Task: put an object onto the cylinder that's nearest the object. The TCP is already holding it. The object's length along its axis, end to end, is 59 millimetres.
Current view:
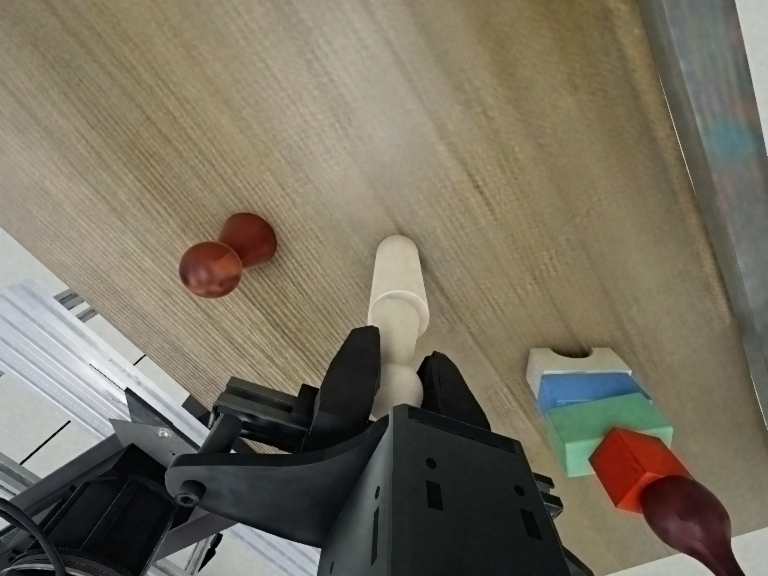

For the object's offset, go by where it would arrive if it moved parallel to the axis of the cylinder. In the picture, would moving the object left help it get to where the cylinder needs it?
No
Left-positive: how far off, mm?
2.5 mm
